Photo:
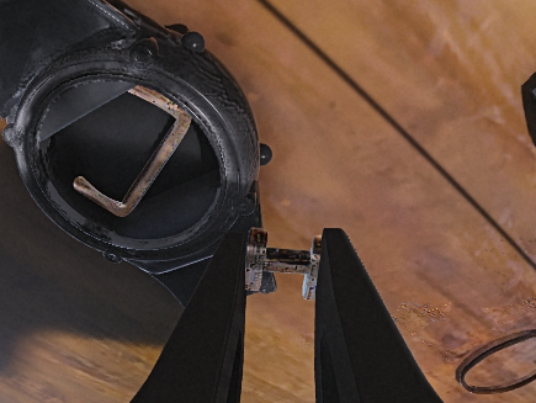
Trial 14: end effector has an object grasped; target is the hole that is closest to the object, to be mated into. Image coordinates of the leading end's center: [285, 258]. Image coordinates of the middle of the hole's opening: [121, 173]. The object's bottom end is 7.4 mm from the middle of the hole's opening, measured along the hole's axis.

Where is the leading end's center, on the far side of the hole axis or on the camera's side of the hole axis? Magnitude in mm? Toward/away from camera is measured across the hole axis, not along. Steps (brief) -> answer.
Leading end at [285, 258], hole at [121, 173]
Gap along the axis ≈ 7.4 mm
Pushed straight in, it lands at [286, 229]
Its miss has a component of 16.2 px away from the camera
Scale that way ≈ 4.22 px/mm
Offset = 16.2 / 4.22 = 3.8 mm
=> 3.8 mm to the far side
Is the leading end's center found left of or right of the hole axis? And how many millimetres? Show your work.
Leading end at [285, 258], hole at [121, 173]
Gap along the axis ≈ 7.4 mm
Pushed straight in, it lands at [286, 229]
Its miss has a component of 174.8 px right
Scale that way ≈ 5.54 px/mm
Offset = 174.8 / 5.54 = 31.6 mm
=> 31.6 mm right
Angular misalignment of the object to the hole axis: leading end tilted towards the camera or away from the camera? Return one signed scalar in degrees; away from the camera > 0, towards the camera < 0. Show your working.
If it were straight, the object would be seen about 46° from end-on
It's seen about 46° from end-on
Its tail end leans 46 - 46 = 0°
=> 0
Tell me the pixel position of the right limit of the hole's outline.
[219, 198]
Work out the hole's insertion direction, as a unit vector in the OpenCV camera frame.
[-0.03, -0.52, 0.86]
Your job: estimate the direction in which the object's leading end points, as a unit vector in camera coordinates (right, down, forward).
[-0.03, -0.52, 0.85]
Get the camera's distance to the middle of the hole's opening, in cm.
8.5 cm
